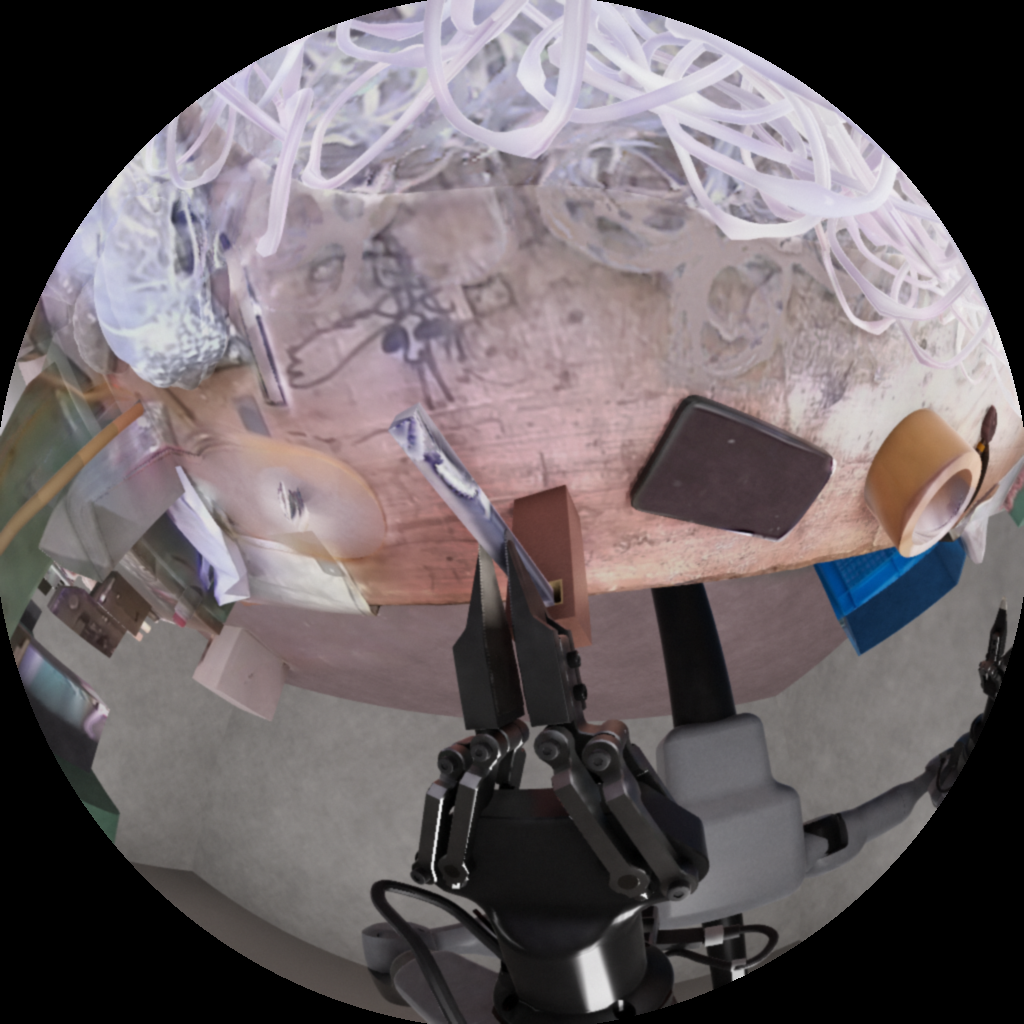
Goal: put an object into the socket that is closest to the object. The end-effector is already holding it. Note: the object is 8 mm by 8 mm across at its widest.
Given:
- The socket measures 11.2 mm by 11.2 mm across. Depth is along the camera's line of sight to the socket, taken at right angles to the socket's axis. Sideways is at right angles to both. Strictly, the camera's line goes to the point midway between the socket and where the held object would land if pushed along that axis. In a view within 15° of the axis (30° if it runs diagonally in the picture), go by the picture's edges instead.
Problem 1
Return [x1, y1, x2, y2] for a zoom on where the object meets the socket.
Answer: [500, 560, 600, 660]
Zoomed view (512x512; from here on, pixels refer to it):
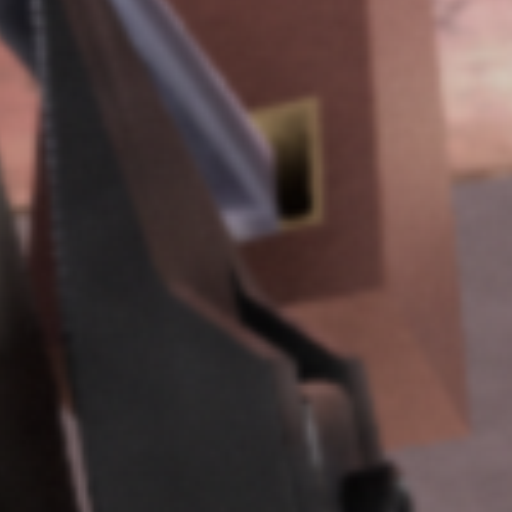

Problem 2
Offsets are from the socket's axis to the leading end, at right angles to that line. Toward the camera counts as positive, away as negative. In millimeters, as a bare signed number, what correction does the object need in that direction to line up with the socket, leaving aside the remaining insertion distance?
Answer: -5.1

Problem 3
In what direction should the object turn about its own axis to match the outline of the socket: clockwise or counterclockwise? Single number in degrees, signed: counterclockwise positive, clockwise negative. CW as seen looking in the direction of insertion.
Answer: -3

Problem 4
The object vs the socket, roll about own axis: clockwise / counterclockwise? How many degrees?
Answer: counterclockwise, 3 degrees
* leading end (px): [230, 202]
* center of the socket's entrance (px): [247, 173]
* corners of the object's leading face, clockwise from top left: [183, 174], [272, 149], [280, 231], [188, 256]
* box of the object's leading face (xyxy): [183, 149, 280, 256]
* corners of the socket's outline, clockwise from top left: [187, 133], [308, 107], [312, 215], [185, 240]
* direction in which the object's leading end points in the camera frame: [0.44, 0.64, 0.63]
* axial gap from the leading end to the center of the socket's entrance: 4.4 mm
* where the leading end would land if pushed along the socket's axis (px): [248, 229]
